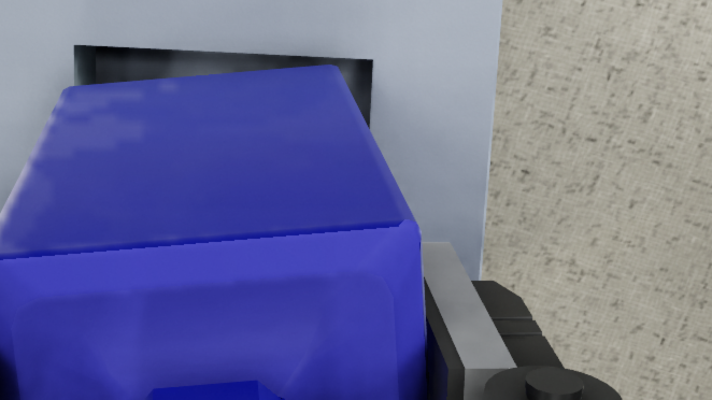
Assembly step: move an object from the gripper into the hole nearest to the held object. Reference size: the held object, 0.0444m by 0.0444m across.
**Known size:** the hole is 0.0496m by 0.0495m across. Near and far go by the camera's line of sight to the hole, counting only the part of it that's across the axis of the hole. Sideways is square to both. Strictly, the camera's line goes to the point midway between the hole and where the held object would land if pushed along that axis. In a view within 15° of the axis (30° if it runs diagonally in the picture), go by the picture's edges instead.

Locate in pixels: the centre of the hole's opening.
(218, 194)

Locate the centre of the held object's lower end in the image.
(212, 207)

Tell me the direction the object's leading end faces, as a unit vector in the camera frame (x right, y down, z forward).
[-0.01, -0.22, 0.98]

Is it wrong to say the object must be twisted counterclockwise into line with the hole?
Yes

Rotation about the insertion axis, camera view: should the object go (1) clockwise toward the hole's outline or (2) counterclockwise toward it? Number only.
1

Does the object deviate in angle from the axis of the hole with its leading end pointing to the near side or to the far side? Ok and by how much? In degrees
Far side, 4°

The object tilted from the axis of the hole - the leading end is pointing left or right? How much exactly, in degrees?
Left, 7°

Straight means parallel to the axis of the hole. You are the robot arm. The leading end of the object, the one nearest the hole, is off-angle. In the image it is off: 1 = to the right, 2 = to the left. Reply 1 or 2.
2

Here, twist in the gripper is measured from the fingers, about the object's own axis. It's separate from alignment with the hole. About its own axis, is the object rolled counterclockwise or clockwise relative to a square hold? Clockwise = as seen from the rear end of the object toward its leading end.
Counterclockwise
